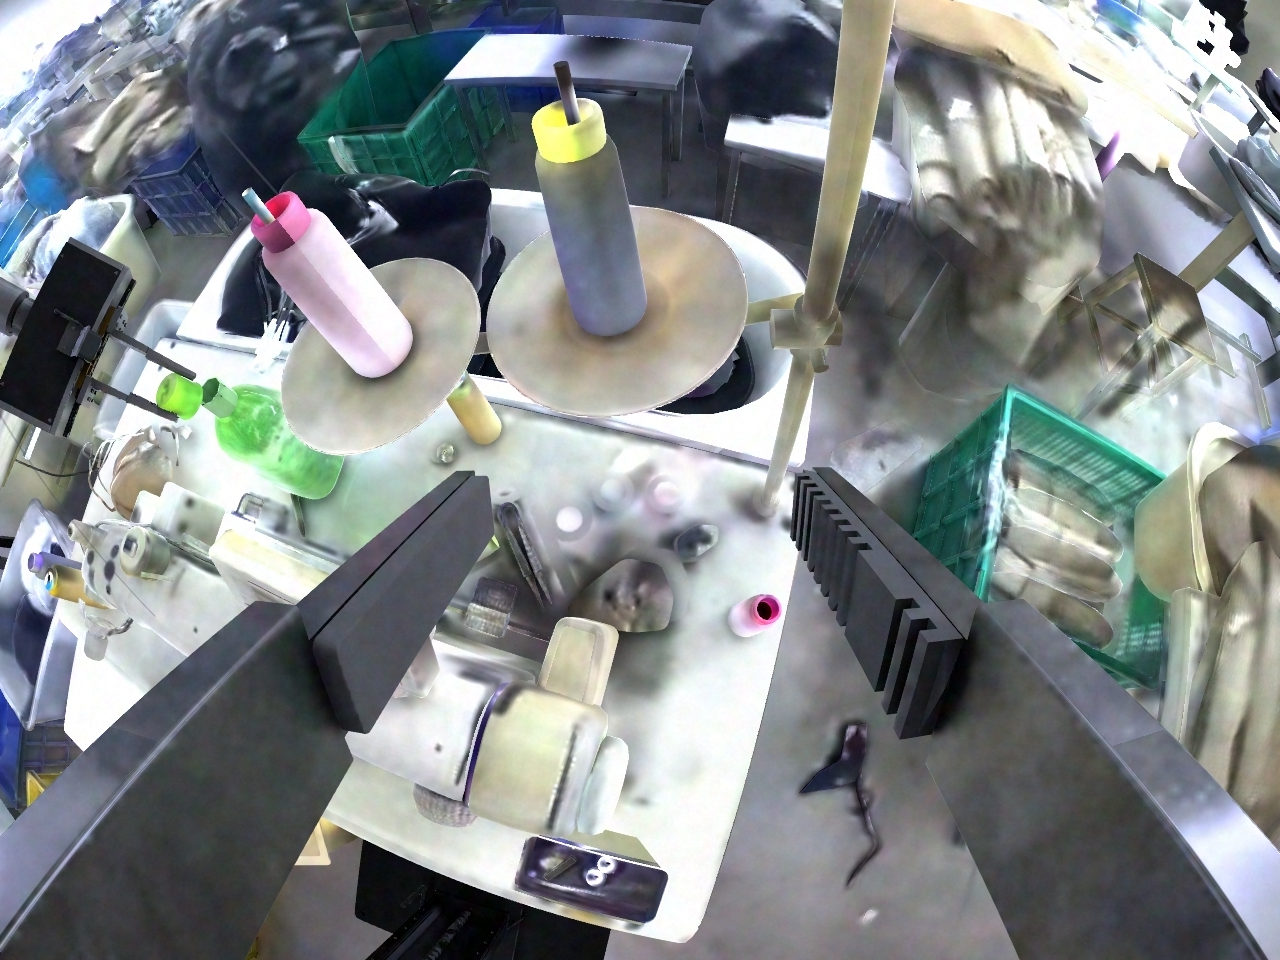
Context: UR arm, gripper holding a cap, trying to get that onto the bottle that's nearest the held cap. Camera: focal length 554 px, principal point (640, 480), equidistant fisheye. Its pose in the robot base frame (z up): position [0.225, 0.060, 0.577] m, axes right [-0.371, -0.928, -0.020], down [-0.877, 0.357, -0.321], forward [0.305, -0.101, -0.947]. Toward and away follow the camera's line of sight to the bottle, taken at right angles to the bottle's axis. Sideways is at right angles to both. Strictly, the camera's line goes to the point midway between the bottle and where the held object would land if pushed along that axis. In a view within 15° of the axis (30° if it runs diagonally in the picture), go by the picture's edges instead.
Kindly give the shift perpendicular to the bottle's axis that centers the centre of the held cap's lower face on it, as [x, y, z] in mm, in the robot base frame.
[3.9, -21.3, 0.0]
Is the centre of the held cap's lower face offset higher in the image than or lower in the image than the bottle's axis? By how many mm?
lower, 18.4 mm
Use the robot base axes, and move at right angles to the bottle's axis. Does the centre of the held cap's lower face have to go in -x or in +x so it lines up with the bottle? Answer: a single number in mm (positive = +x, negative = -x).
3.9
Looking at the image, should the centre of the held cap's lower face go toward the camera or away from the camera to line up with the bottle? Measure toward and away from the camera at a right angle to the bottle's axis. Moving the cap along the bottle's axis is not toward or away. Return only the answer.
toward
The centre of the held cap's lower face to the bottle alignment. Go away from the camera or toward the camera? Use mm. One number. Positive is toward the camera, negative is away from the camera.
11.5
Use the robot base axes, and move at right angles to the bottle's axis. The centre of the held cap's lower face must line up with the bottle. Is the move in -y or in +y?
-y
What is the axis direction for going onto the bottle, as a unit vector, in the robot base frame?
[0.00, 0.00, -1.00]
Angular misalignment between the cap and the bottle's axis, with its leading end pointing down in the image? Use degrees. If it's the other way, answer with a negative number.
-4
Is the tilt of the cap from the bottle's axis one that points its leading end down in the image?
no
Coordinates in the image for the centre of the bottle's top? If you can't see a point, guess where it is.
(209, 390)
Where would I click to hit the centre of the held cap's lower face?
(190, 401)
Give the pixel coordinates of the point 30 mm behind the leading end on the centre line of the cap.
(169, 389)
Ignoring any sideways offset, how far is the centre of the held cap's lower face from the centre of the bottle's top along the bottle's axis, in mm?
3.9 mm
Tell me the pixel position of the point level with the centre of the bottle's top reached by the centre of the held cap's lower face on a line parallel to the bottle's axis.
(193, 403)
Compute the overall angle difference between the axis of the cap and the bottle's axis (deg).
4 deg
